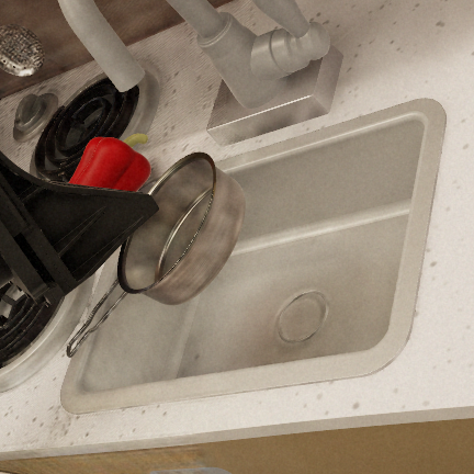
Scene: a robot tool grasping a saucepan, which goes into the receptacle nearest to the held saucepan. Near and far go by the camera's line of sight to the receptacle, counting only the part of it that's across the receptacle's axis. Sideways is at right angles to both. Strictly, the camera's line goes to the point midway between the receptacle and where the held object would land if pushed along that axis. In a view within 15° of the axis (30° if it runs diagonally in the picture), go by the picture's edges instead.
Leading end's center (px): [202, 243]
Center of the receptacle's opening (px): [240, 258]
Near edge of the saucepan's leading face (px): [225, 266]
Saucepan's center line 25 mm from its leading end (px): [170, 224]
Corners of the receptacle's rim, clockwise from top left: [138, 197], [427, 108], [386, 347], [71, 394]
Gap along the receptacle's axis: 16.6 mm
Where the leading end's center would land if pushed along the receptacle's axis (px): [218, 258]
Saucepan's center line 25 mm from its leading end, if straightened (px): [176, 221]
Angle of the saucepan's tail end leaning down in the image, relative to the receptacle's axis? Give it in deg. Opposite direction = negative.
10
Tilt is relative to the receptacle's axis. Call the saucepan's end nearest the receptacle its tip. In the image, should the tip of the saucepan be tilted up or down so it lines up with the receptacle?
down
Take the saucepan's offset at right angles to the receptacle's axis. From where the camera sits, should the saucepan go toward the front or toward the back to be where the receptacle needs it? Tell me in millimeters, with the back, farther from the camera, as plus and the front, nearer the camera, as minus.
-17.4 mm
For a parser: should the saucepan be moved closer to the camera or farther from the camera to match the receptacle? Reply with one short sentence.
It should be moved closer to the camera.
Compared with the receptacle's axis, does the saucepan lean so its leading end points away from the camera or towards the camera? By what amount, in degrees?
Towards, 8°
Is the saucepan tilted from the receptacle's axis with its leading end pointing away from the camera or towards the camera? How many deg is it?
Towards, 8°
